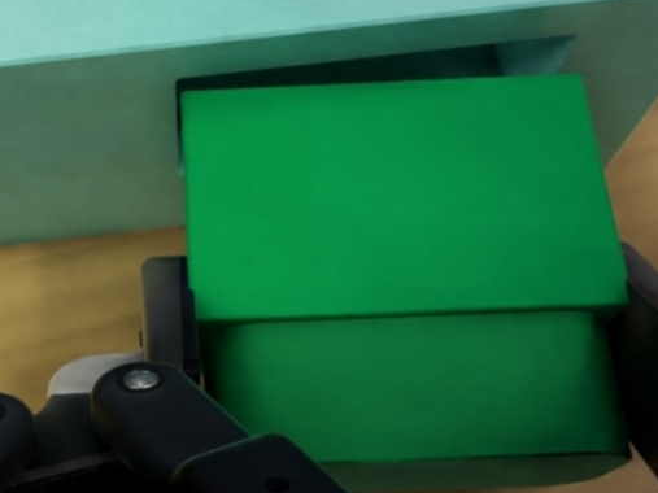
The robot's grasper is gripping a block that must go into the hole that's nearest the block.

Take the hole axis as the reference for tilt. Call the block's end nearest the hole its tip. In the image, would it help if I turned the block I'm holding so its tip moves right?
No
